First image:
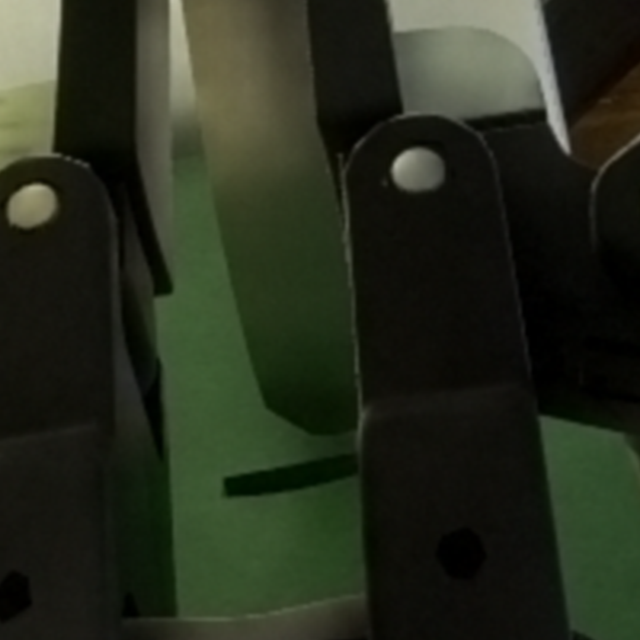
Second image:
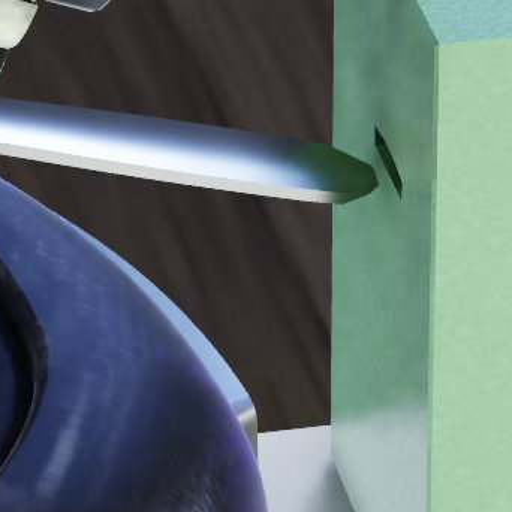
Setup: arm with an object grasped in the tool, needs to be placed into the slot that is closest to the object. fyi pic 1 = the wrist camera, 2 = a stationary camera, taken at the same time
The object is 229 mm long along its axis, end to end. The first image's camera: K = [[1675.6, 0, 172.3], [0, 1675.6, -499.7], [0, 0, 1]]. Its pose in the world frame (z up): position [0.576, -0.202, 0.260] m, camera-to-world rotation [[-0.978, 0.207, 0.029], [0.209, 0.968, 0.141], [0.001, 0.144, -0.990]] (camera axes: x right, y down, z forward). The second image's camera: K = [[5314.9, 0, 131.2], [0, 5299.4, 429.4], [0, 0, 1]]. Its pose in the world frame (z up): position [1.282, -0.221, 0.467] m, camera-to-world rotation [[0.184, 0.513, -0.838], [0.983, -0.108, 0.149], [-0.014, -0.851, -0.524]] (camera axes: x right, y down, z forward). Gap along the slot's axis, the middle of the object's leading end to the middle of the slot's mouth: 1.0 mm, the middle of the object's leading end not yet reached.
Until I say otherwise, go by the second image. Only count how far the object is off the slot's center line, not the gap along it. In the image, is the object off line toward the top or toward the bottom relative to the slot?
Toward the bottom
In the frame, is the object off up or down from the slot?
down
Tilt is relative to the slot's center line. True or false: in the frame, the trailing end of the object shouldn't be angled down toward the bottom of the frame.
False
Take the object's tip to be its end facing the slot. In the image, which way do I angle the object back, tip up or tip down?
Tip up
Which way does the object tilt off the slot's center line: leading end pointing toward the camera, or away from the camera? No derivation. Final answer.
Away
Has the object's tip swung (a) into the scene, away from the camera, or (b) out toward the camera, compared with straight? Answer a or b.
a
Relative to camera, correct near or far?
Near
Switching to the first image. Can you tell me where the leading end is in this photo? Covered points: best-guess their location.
(335, 425)
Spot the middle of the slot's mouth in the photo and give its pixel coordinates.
(296, 476)
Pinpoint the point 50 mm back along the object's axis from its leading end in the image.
(271, 117)
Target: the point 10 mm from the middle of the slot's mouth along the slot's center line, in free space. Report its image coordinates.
(279, 402)
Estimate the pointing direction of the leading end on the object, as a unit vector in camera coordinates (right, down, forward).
[0.18, 0.90, 0.39]
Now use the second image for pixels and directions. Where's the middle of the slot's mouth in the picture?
(388, 160)
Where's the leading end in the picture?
(373, 178)
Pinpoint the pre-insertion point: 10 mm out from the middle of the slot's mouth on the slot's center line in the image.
(323, 166)
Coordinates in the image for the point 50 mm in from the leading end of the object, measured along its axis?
(60, 132)
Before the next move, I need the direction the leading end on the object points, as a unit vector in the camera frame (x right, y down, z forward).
[0.96, 0.13, 0.26]
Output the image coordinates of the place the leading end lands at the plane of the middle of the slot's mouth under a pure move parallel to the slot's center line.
(379, 177)
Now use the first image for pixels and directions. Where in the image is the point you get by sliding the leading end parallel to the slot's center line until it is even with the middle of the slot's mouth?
(337, 432)
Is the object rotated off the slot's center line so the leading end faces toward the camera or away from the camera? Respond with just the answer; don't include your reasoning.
Away
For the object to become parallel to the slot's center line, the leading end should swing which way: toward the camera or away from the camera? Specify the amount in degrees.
Toward, 15.0°
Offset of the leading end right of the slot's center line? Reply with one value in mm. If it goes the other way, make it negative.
6
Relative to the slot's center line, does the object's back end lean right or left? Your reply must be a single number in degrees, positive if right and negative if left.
0.1
